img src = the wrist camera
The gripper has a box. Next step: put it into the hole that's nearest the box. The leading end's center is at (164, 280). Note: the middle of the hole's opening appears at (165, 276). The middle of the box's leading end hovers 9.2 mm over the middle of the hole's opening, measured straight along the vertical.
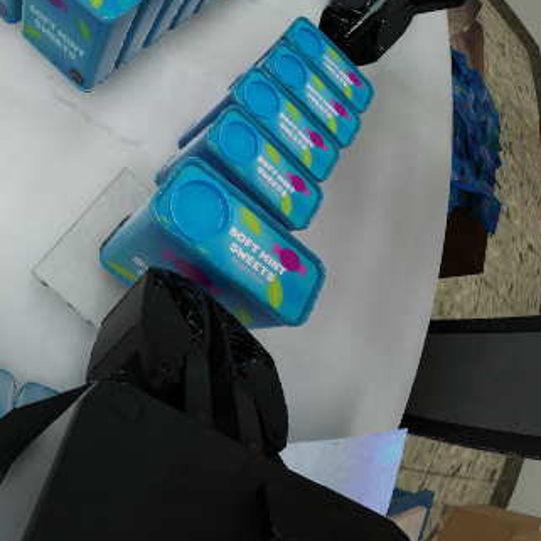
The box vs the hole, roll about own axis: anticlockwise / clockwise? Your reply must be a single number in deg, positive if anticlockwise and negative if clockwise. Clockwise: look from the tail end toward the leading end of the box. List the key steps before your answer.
Across its leading end, its midline runs from (110, 238) to (215, 318)
Matched to the hole, that would run from (112, 236) to (214, 320)
So it's rolled about 2° anticlockwise
So: 2

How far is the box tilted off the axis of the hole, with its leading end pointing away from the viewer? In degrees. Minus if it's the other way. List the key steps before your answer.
If it were straight, the box would be seen about 19° from end-on
It's seen about 22° from end-on
Its tail end leans 22 - 19 = 3° away from the viewer, so its leading end points toward the viewer
So: -3

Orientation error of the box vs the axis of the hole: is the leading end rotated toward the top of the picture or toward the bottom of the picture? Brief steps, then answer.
Leading end at (164, 280)
50 mm back along its center line: (198, 265)
If it were straight, that would be at (196, 278)
The difference has a component of 12.6 px toward the top of the picture
At about 1.95 px/mm, that's 12.6 / 1.95 = 6.5 mm
Its tail end leans asin(6.5 / 50) = 7° that way, so its leading end points toward the bottom of the picture
So: down
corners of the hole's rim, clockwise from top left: (133, 207), (230, 294), (196, 341), (92, 254)
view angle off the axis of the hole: 19°
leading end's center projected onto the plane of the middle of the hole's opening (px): (159, 280)
